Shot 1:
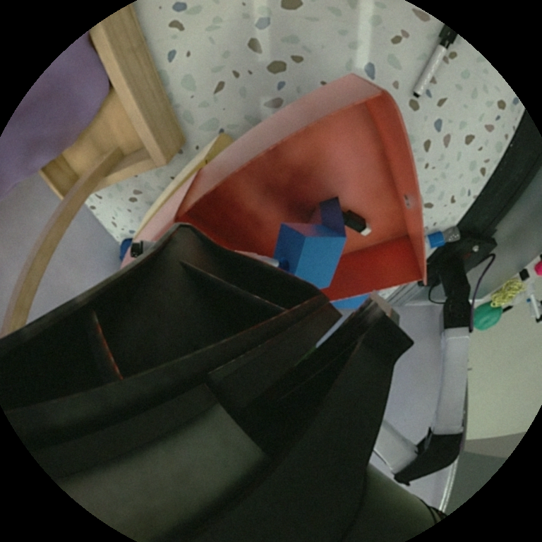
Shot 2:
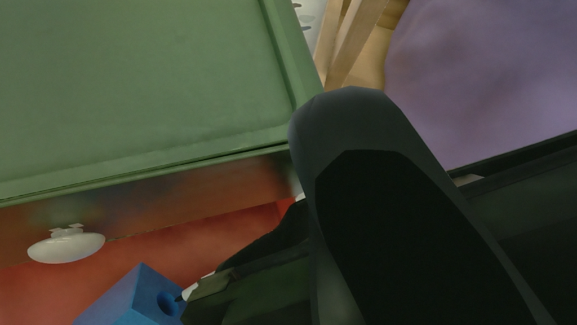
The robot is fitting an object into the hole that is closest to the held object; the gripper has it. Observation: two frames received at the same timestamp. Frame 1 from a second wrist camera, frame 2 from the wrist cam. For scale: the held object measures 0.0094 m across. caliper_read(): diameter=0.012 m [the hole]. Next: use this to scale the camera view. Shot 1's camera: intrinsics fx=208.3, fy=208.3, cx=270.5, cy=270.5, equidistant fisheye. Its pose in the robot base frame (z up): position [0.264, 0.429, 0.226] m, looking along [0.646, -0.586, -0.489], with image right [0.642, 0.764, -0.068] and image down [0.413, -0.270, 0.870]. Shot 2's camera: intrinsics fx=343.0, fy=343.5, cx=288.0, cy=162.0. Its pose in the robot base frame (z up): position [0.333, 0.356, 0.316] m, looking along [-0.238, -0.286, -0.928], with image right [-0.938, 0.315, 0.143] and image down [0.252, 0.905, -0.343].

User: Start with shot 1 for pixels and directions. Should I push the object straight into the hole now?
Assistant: Not yet. Tilt the object's rear end 8 degrees toward the bottom of the picture and 10 degrees further from the camera, pivoting on its leading end. Move the object 1.9 mm toward the bottom of the picture. Then slide it straight in.
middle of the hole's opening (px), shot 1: (284, 266)
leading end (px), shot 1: (281, 263)
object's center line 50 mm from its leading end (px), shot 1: (217, 257)
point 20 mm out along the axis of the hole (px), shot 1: (259, 268)
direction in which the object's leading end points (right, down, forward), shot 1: [0.71, 0.04, 0.70]
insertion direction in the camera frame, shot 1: [0.82, -0.10, 0.57]
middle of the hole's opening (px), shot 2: (167, 303)
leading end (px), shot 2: (174, 301)
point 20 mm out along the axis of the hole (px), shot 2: (202, 274)
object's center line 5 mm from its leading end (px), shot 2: (184, 295)
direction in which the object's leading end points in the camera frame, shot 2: [-0.88, 0.46, 0.07]
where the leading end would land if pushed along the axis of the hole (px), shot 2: (171, 304)
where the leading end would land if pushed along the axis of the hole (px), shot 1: (284, 263)
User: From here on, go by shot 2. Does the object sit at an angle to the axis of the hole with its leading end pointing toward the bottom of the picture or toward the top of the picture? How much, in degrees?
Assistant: up, 13 degrees
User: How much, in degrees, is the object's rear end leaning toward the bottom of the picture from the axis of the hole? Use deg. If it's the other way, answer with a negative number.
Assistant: 13
